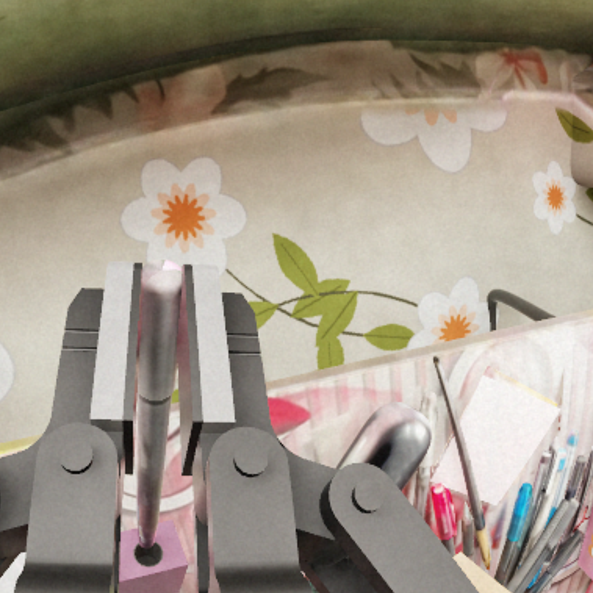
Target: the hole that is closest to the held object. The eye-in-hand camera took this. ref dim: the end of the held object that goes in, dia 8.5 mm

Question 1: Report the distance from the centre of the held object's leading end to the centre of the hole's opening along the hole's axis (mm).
11.3 mm
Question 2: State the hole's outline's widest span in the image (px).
28 px
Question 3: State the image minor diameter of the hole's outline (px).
25 px
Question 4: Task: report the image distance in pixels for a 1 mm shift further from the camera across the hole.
1.9
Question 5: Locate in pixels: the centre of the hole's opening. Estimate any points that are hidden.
[148, 553]
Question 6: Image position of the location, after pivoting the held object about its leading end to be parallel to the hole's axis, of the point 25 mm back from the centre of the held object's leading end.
[149, 518]
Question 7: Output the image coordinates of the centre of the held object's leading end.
[146, 542]
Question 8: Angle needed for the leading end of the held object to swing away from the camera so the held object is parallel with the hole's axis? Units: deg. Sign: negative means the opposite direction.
-4
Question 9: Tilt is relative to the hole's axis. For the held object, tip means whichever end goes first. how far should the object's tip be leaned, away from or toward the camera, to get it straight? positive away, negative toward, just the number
-4°
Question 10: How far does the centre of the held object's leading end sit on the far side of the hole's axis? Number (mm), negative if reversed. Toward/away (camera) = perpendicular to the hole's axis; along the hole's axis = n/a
+0.8
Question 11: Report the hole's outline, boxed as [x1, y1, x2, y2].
[134, 540, 162, 566]
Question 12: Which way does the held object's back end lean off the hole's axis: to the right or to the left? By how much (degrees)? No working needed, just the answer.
Left, 1°
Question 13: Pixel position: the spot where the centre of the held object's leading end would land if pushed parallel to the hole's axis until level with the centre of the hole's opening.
[145, 551]
